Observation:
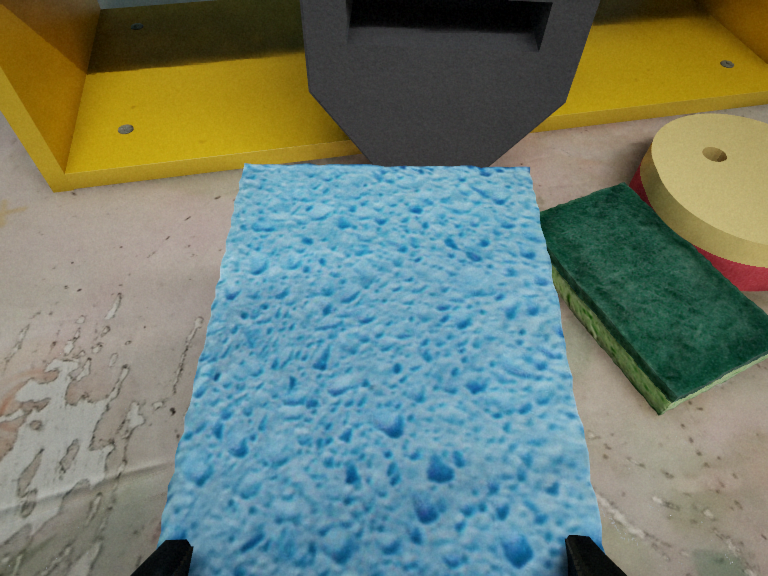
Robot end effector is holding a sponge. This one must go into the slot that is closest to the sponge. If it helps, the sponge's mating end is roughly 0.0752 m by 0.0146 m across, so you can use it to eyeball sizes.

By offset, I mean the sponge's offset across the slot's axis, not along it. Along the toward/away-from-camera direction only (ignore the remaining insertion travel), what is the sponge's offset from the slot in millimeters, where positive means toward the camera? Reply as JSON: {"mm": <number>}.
{"mm": 11.2}
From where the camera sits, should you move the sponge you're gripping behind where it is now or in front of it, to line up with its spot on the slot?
Behind
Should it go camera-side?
No.
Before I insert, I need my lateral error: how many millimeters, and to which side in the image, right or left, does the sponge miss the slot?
19.9 mm, left
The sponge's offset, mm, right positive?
-19.9 mm
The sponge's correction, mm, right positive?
19.9 mm
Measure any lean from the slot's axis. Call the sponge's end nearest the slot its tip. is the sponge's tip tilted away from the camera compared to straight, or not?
no
